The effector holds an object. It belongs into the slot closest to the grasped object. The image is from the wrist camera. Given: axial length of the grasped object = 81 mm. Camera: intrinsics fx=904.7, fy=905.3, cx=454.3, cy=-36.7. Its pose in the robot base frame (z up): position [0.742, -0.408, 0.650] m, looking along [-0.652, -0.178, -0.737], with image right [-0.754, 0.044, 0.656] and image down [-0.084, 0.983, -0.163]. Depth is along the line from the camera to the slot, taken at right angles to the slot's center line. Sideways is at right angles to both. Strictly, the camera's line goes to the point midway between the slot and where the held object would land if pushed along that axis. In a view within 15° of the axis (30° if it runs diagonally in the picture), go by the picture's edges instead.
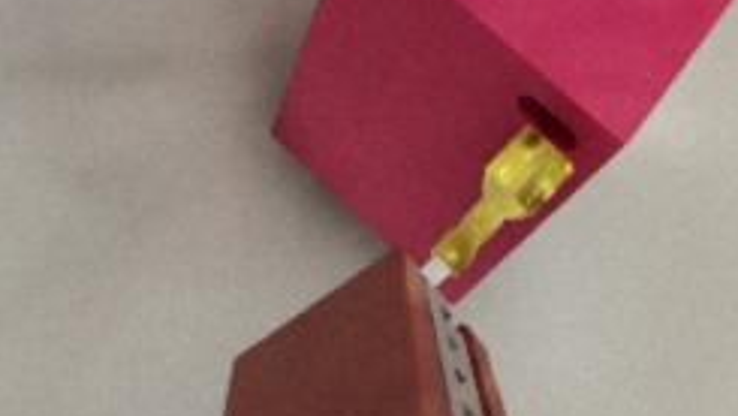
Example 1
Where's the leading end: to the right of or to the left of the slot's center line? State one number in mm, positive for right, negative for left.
2.0

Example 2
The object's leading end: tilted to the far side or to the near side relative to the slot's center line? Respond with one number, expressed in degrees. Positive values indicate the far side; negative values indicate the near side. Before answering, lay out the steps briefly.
Leading end at (552, 144)
20 mm back along its center line: (437, 280)
If it were straight, that would be at (447, 273)
The difference has a component of 15.8 px to the far side
At about 4.38 px/mm, that's 15.8 / 4.38 = 3.6 mm
Its tail end leans asin(3.6 / 20) = 10° that way, so its leading end points to the near side
Answer: -10

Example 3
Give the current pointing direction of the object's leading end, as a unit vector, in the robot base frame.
[-0.75, -0.65, 0.16]

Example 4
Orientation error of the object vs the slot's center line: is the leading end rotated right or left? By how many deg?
Right, 1 deg

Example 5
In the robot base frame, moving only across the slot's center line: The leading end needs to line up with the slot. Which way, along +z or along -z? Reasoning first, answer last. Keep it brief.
Move right ≈ -2.0 mm, along [-0.49, 0.68, 0.54]
Move to the far side ≈ -0.1 mm, along [-0.32, 0.44, -0.84]
z: -2.0 × 0.54 + -0.1 × -0.84 = -1.0 mm
Answer: -z

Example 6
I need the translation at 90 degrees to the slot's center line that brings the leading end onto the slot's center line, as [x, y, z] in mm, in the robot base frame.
[1.0, -1.4, -1.0]
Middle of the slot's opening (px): (546, 122)
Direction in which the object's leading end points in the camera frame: [0.64, -0.60, 0.48]
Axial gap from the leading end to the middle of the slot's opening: 1.7 mm
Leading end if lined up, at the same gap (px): (538, 132)
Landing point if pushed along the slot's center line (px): (559, 134)
